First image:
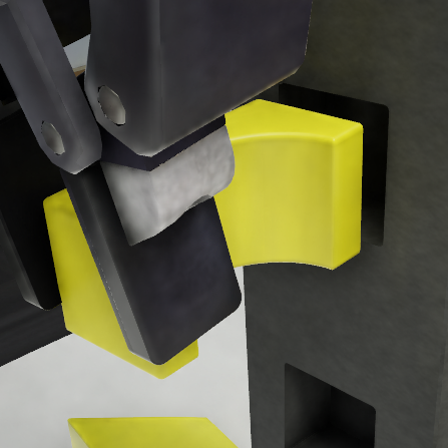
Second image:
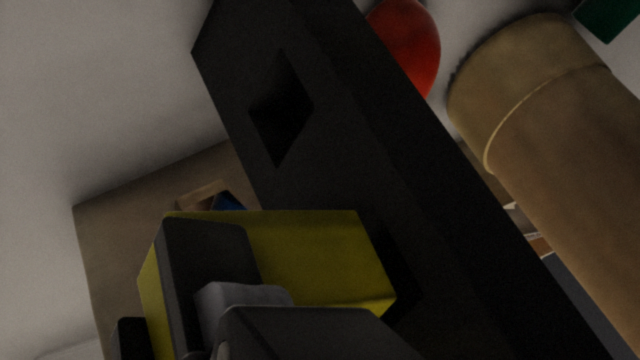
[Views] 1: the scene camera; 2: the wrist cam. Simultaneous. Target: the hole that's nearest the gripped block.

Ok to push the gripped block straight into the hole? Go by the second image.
No. Swing the gripped block's back end 4° toward the viewer, pivoting on its leading end. Then push it straight in.
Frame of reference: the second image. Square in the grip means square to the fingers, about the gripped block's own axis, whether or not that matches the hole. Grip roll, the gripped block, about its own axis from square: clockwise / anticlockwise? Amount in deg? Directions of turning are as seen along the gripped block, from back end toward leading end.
8° clockwise
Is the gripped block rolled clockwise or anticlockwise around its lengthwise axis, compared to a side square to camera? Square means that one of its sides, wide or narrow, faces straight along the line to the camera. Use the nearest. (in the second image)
anticlockwise
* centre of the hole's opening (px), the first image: (328, 164)
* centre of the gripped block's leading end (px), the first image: (309, 175)
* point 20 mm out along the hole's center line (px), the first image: (265, 192)
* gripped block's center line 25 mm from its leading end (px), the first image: (231, 218)
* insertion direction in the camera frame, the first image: [0.75, -0.39, 0.53]
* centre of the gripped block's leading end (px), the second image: (353, 279)
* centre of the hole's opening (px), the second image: (370, 278)
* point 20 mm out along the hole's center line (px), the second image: (319, 284)
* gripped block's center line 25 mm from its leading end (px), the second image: (282, 286)
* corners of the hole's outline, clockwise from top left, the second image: (373, 204), (426, 295), (367, 352), (323, 264)
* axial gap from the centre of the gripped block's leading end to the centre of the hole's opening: 6.6 mm
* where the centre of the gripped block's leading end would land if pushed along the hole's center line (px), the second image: (369, 277)
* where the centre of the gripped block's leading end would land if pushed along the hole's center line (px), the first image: (329, 166)
